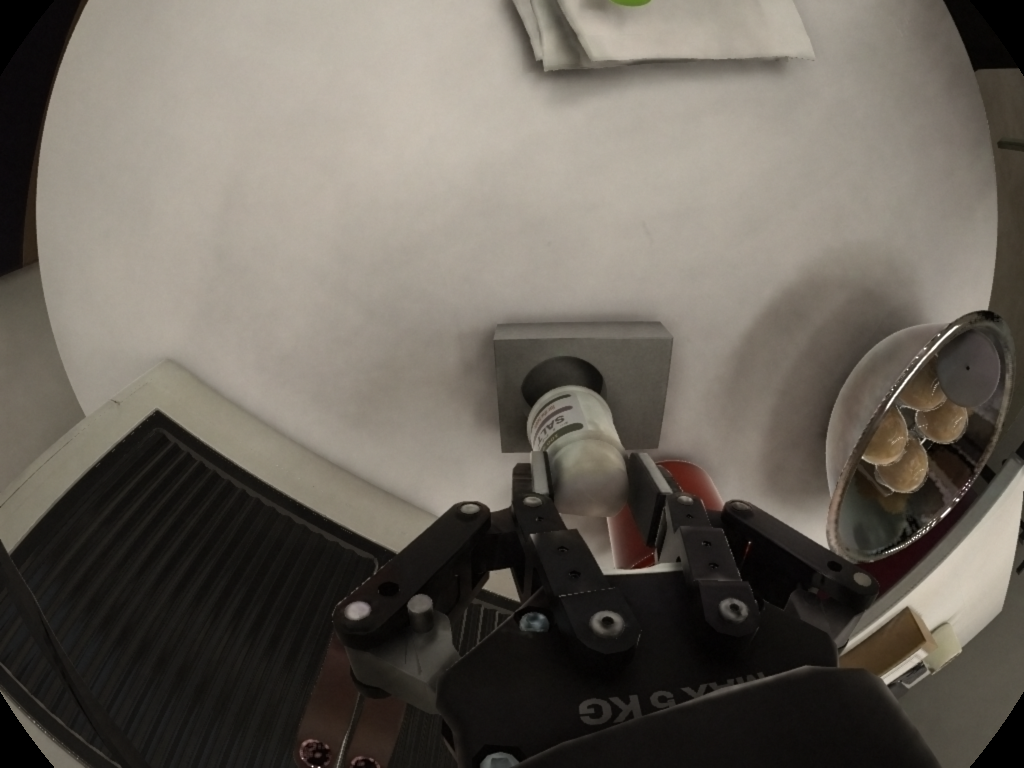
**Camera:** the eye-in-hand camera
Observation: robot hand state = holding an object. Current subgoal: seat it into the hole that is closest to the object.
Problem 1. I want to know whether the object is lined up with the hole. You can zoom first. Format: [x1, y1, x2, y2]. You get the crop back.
[420, 270, 710, 560]
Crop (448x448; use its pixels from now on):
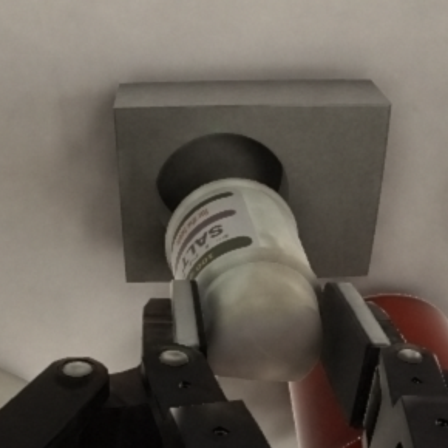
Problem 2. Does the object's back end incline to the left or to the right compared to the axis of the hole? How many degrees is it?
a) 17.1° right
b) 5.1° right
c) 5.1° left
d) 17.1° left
b
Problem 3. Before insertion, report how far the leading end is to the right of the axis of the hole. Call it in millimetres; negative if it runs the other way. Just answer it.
1.1
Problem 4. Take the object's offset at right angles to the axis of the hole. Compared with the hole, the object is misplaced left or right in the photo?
Right
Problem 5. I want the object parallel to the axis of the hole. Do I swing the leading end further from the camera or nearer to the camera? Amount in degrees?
Nearer, 7.8°
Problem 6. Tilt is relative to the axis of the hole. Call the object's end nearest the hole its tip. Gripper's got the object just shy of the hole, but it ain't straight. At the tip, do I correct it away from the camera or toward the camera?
Toward
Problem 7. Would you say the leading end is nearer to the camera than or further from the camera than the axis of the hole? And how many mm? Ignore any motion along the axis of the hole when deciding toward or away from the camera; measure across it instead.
Further, 14.1 mm
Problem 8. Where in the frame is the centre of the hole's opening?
(221, 195)
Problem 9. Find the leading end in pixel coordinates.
(231, 240)
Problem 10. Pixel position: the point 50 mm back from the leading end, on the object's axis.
(257, 316)
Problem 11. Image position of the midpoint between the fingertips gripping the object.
(254, 317)
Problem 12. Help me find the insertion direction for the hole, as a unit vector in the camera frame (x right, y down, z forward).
[0.05, -0.45, 0.89]
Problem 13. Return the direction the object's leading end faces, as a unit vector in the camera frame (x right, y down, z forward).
[-0.02, -0.31, 0.95]
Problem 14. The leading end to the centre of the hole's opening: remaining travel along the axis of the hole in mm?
6.0 mm
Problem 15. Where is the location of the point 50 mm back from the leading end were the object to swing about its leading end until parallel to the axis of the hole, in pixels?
(243, 338)
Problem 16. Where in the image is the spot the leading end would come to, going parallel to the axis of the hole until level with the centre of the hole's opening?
(229, 230)
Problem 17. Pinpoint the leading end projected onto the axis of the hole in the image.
(223, 204)
